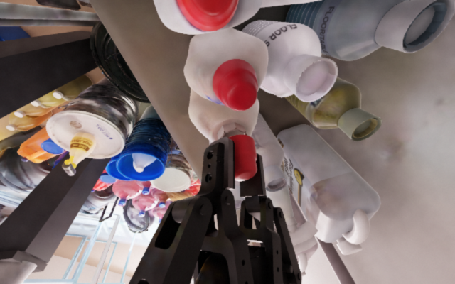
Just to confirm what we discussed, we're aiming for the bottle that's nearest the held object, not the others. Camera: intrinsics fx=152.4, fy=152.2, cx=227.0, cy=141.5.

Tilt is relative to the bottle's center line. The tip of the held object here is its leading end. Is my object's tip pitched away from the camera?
No.

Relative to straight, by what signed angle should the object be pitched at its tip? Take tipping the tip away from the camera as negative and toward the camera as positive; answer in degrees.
-10.0°

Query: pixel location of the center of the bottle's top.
[233, 141]

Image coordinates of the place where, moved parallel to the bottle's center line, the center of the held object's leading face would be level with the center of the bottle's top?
[233, 141]

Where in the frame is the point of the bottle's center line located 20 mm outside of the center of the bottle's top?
[237, 156]

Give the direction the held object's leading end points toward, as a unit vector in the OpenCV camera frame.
[-0.23, -0.74, 0.63]

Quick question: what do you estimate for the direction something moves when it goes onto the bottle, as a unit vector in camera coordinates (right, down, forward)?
[-0.15, -0.64, 0.76]

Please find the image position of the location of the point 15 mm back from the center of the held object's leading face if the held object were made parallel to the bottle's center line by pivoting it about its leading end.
[238, 160]

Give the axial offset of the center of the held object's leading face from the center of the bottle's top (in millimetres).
9.1 mm

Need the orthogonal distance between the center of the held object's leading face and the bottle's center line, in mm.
0.3 mm
